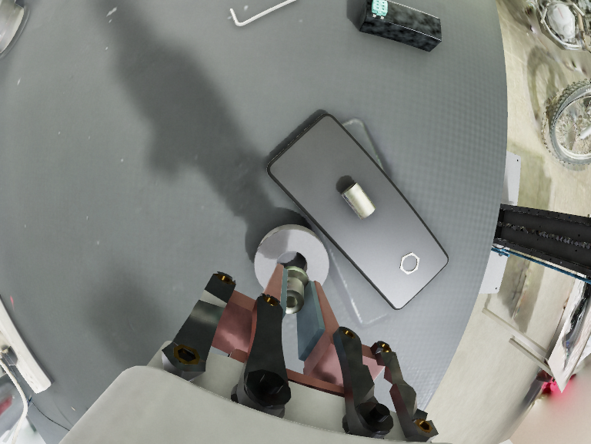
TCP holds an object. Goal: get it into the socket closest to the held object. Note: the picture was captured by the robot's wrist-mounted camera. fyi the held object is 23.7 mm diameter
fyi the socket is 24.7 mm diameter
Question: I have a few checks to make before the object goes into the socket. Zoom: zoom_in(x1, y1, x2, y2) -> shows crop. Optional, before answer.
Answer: zoom_in(250, 220, 350, 320)
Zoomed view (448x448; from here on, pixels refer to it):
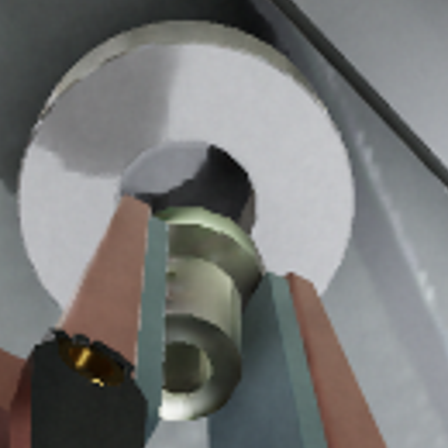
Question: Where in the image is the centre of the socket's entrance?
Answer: (185, 208)
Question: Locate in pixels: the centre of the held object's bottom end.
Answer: (186, 281)
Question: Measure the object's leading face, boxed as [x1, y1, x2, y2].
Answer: [106, 208, 266, 351]
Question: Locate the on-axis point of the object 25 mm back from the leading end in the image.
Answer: (178, 360)
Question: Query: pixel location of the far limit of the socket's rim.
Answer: (187, 275)
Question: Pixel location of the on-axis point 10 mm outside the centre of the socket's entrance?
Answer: (186, 226)
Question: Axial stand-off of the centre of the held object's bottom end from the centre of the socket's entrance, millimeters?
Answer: 31.2 mm
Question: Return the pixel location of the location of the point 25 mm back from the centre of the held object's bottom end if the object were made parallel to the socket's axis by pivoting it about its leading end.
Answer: (188, 351)
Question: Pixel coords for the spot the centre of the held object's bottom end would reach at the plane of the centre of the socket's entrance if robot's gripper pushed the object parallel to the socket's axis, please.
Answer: (184, 216)
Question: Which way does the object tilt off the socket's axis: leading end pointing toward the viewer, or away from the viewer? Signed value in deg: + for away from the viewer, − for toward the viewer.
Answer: -3
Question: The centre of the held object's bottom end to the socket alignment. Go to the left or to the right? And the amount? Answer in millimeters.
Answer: right, 0.2 mm
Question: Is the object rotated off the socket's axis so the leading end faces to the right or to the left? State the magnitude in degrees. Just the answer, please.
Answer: right, 3°
